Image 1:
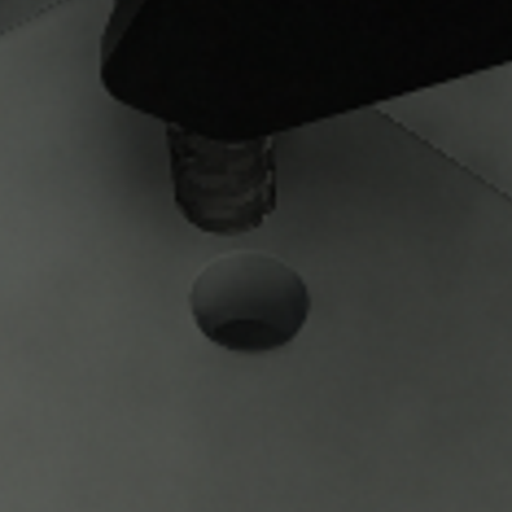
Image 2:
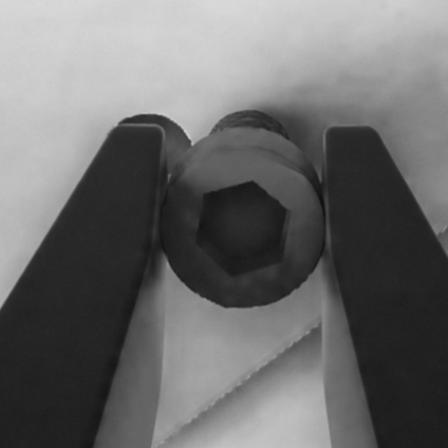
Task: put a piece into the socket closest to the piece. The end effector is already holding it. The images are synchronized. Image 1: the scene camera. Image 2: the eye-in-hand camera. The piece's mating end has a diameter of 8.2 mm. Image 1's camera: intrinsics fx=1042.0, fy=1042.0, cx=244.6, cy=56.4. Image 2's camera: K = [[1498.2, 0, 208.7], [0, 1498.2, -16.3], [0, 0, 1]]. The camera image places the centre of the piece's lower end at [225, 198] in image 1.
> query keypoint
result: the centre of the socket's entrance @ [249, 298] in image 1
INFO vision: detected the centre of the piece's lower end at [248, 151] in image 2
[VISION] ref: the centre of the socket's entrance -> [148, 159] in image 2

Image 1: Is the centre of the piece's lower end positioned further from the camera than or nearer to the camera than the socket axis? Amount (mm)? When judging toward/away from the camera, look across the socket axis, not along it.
9 mm further
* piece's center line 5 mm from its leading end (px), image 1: [222, 156]
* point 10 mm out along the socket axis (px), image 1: [252, 213]
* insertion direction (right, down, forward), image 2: [0.05, -0.16, 0.99]
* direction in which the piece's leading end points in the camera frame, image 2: [0.04, -0.10, 0.99]
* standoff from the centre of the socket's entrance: 0 mm
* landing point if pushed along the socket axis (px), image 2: [248, 150]
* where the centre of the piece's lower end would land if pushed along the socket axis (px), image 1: [225, 201]

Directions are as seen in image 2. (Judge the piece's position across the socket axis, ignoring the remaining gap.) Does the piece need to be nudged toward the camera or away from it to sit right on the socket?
Away from it

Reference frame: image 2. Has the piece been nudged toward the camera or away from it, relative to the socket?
Toward it

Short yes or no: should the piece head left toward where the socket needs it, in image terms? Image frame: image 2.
Yes
